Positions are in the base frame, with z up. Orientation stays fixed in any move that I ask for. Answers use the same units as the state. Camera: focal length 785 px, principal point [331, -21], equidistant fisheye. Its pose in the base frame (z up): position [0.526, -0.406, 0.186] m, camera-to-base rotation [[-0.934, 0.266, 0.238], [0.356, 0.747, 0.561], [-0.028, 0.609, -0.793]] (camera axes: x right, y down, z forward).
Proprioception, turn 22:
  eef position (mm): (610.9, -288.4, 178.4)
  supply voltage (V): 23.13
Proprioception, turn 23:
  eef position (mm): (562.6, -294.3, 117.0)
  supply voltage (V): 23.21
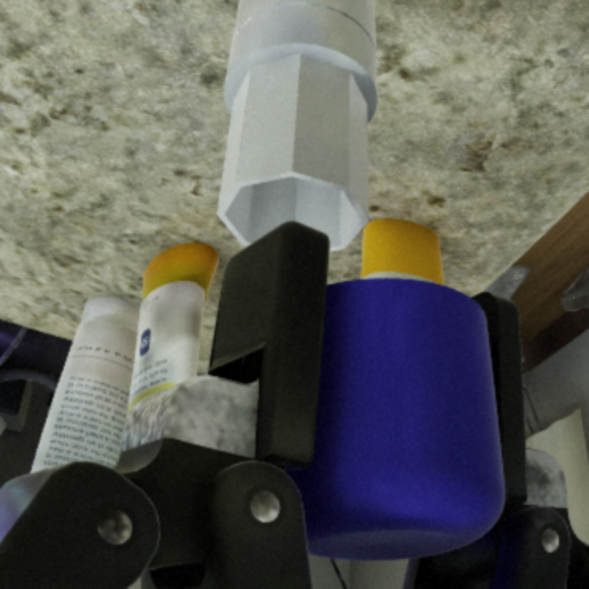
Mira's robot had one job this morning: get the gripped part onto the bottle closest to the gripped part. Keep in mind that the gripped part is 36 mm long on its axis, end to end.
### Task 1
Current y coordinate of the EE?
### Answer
-294.3 mm
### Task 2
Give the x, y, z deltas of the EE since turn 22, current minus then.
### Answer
(-48.3, -5.9, -61.4)
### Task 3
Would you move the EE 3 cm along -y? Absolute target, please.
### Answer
(562.6, -324.3, 117.0)
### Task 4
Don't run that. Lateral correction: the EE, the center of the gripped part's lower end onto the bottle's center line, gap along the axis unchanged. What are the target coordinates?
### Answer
(582.0, -288.2, 117.0)
